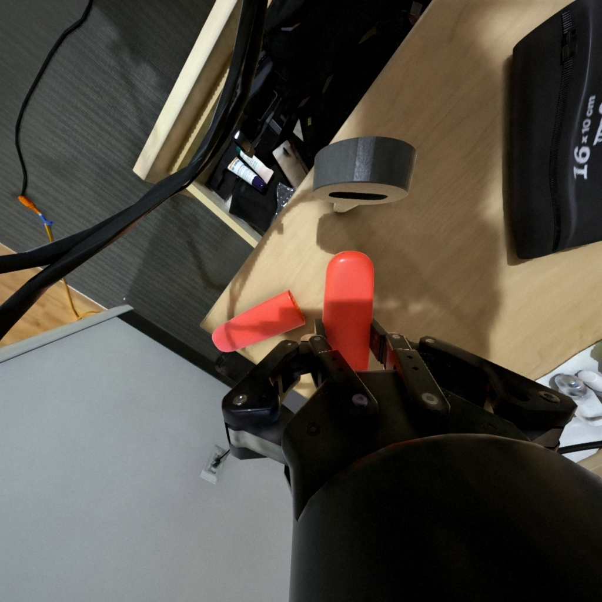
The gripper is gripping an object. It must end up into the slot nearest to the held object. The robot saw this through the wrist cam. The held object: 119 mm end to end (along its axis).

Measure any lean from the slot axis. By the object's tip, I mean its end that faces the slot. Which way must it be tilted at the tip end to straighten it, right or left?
right
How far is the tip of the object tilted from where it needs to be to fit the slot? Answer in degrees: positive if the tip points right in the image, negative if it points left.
-5°
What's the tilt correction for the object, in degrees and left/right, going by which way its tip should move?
5° right
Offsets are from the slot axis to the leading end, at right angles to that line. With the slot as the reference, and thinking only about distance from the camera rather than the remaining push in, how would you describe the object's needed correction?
Closer to the camera
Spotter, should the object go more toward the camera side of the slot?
Yes
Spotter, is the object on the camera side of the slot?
No
